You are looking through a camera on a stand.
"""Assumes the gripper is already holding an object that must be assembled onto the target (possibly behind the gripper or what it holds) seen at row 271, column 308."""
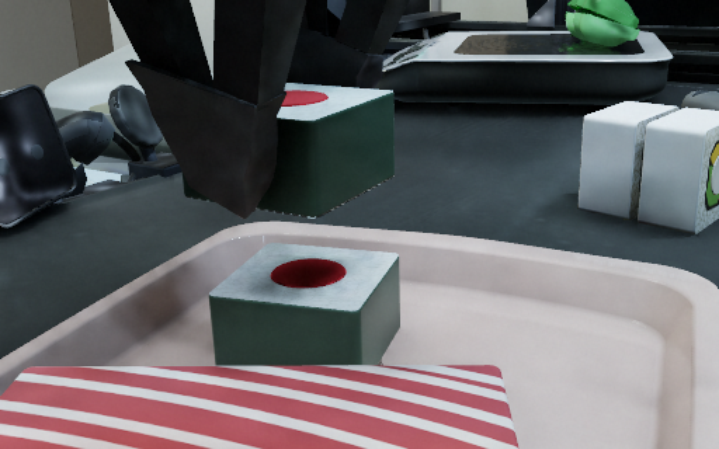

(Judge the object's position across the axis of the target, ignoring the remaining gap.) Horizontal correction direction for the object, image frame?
right
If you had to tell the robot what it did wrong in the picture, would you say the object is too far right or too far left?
I'd say it's too far left.
